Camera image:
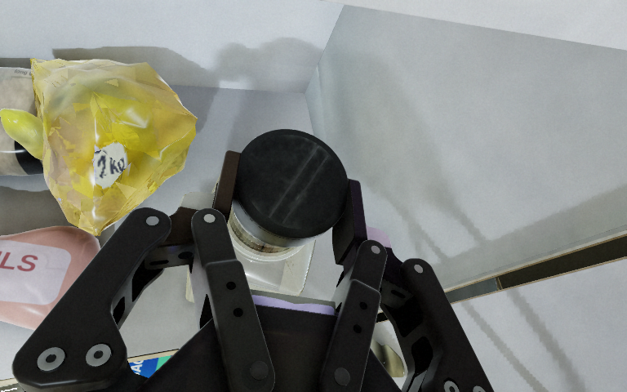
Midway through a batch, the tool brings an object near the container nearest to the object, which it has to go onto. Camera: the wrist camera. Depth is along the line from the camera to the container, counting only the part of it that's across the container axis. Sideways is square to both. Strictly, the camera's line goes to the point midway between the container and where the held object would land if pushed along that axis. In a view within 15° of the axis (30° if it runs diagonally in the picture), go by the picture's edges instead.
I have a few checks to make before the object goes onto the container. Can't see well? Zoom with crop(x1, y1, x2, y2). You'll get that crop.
crop(170, 140, 350, 320)
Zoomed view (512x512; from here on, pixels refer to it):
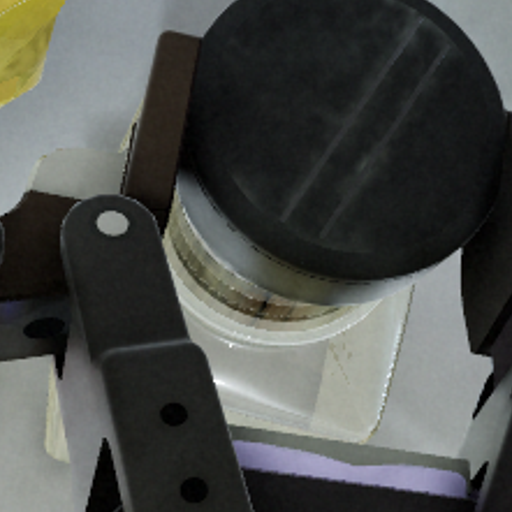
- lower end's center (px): [326, 156]
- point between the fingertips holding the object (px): [342, 100]
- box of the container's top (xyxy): [170, 74, 413, 303]
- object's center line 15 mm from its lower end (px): [348, 124]
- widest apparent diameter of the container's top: 249 px
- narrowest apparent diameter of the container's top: 221 px
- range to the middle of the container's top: 20.6 cm
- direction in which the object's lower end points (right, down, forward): [-0.31, 0.35, 0.88]
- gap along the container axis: 21.1 mm
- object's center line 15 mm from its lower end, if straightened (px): [348, 118]
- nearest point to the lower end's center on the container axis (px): [322, 137]
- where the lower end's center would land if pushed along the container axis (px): [300, 201]

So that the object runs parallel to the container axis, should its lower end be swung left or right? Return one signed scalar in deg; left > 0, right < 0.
-2

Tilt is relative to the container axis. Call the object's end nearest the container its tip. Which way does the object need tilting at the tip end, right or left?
Right

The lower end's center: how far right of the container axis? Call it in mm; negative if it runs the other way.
2.3

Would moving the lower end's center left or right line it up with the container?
left

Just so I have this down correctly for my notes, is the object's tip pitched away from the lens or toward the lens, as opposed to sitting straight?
Away

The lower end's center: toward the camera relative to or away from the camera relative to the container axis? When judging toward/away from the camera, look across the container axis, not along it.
toward

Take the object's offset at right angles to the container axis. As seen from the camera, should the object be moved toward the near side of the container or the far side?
far
